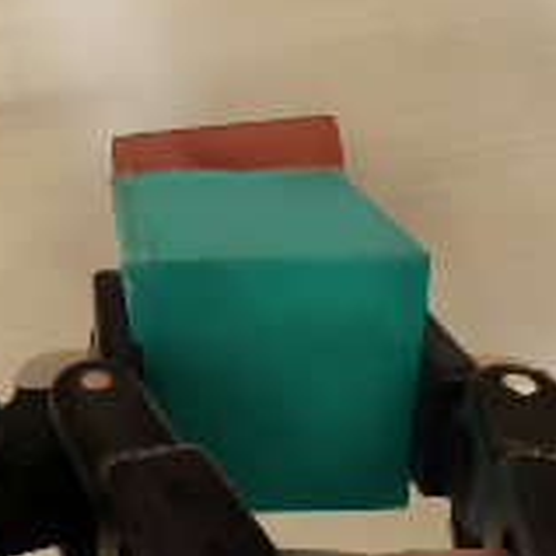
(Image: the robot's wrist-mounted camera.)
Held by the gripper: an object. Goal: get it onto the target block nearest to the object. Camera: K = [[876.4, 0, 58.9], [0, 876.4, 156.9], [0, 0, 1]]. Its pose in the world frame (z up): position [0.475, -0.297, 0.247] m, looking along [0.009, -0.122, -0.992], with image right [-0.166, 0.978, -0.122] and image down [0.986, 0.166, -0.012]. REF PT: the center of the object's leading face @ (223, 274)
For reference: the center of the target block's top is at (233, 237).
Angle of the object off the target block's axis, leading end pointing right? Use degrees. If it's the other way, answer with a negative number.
-6

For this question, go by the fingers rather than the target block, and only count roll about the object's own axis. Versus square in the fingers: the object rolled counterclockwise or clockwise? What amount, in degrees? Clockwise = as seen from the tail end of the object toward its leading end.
Counterclockwise, 2 deg

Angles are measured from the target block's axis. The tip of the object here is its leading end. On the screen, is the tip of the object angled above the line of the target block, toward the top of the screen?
Yes

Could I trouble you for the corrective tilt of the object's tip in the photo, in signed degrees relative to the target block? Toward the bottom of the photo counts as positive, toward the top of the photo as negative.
+16°

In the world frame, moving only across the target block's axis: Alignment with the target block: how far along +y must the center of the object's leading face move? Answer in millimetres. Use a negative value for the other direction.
2

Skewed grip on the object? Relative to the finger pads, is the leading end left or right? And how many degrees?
0 deg

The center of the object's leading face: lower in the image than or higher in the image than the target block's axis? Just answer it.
Lower

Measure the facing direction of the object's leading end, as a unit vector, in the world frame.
[-0.25, -0.15, -0.96]

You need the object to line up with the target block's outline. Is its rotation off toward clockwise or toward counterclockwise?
It's off toward clockwise.

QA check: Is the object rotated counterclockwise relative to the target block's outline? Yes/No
No

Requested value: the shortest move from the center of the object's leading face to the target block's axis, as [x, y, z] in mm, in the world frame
[-6.9, 1.9, 0.0]

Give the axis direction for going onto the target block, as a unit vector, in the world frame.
[0.00, 0.00, -1.00]

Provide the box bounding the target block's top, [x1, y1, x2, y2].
[108, 111, 362, 360]

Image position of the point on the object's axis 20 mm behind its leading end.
(242, 318)

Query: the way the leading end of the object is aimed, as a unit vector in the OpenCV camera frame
[0.01, -0.26, 0.96]

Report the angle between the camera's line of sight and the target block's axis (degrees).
6 deg

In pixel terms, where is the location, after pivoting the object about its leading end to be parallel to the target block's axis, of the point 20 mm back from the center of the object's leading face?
(230, 288)

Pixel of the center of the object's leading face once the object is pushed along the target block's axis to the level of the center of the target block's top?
(219, 266)

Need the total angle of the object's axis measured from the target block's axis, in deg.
17 deg
